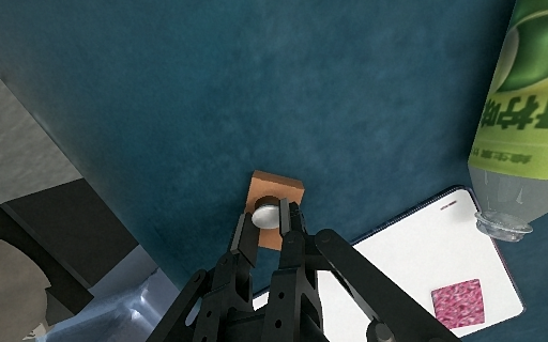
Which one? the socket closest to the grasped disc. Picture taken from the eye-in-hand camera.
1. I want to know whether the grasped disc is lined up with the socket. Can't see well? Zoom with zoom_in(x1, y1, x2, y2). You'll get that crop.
zoom_in(200, 130, 310, 240)
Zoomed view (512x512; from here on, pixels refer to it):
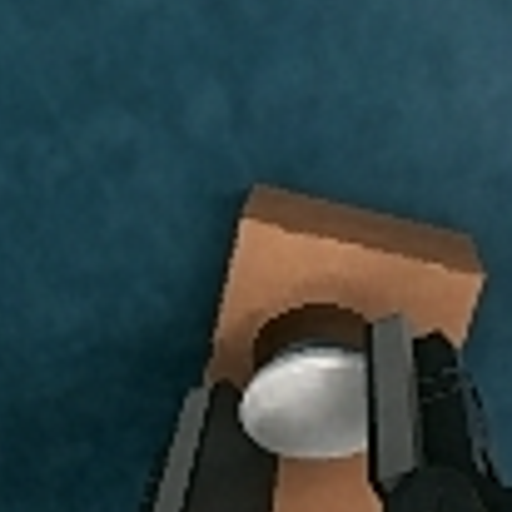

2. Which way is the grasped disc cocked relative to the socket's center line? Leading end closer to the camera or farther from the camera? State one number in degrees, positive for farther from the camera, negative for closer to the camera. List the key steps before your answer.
If it were straight, the grasped disc would be seen about 30° from end-on
It's seen about 53° from end-on
Its back end leans 53 - 30 = 23° farther from the camera, so its leading end points closer to the camera
=> -23

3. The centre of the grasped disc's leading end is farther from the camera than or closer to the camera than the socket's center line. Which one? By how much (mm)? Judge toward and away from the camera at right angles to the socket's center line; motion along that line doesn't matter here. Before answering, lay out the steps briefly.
Leading end at [319, 372], socket at [319, 370]
Gap along the axis ≈ 15.0 mm
Pushed straight in, it lands at [322, 334]
Its miss has a component of 36.2 px closer to the camera
Scale that way ≈ 4.42 px/mm
Offset = 36.2 / 4.42 = 8.2 mm
=> Closer, 8.2 mm

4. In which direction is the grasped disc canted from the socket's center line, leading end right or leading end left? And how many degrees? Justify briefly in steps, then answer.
Leading end at [319, 372]
10 mm back along its center line: [322, 419]
If it were straight, that would be at [316, 402]
The difference has a component of 7.3 px right
At about 5.81 px/mm, that's 7.3 / 5.81 = 1.3 mm
Its back end leans asin(1.3 / 10) = 7° that way, so its leading end points left
=> Left, 7°
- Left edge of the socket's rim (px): [247, 364]
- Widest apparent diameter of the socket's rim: 146 px
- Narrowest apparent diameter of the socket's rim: 129 px
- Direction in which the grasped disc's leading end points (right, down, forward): [-0.08, -0.64, 0.76]
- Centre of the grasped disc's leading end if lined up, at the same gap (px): [316, 411]
